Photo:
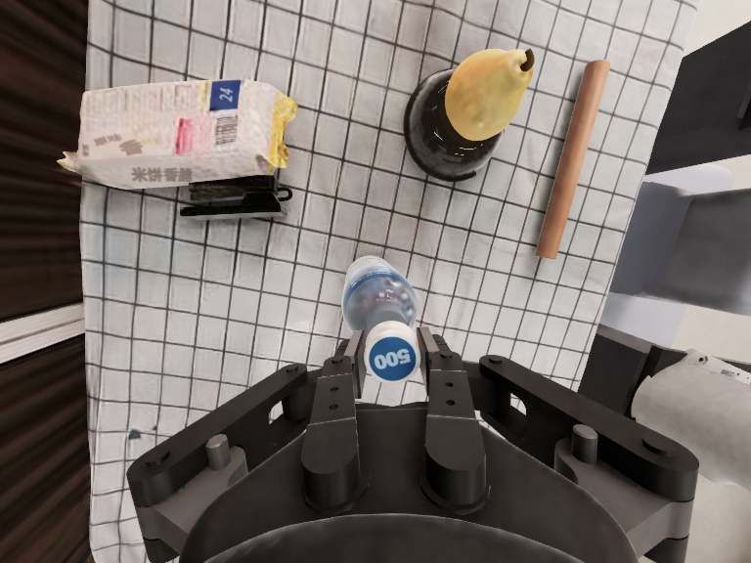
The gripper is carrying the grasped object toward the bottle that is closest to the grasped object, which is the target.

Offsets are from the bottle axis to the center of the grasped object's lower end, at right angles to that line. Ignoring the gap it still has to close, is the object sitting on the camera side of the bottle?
No
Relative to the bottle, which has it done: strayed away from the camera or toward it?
away
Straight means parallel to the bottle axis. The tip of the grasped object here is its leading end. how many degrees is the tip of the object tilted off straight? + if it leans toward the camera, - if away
-3.7°
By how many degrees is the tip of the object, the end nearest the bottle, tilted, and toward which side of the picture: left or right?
6.5° to the right
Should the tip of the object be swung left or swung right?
It should be swung left.
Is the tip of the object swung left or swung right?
It's swung right.
